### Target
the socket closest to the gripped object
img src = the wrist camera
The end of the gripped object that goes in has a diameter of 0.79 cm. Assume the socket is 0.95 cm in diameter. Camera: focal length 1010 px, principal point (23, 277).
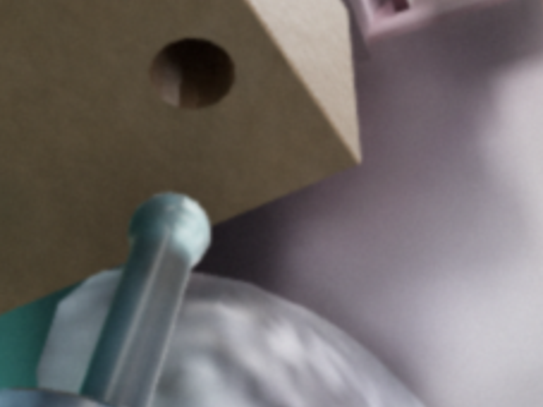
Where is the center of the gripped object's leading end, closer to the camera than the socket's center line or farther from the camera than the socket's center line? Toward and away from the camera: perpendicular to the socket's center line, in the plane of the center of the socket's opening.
farther
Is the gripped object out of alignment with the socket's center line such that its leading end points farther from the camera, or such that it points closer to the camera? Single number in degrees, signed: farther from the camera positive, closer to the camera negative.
-1.9
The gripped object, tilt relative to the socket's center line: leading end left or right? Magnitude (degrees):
right, 8.9°
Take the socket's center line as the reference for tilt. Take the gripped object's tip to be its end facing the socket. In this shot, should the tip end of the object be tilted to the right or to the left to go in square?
It should be tilted to the left.
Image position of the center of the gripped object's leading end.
(177, 206)
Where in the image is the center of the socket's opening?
(192, 74)
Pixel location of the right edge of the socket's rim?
(235, 77)
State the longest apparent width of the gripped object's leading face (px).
64 px
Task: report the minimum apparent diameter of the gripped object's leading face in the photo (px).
46 px
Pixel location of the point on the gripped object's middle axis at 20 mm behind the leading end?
(125, 364)
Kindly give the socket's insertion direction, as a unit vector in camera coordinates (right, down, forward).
[0.17, -0.72, 0.68]
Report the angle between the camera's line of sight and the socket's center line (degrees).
34.9°
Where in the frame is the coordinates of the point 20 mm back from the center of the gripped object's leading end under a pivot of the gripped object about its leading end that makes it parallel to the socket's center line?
(162, 366)
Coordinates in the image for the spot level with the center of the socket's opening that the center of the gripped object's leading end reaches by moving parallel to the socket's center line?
(189, 81)
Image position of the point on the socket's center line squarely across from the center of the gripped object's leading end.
(180, 200)
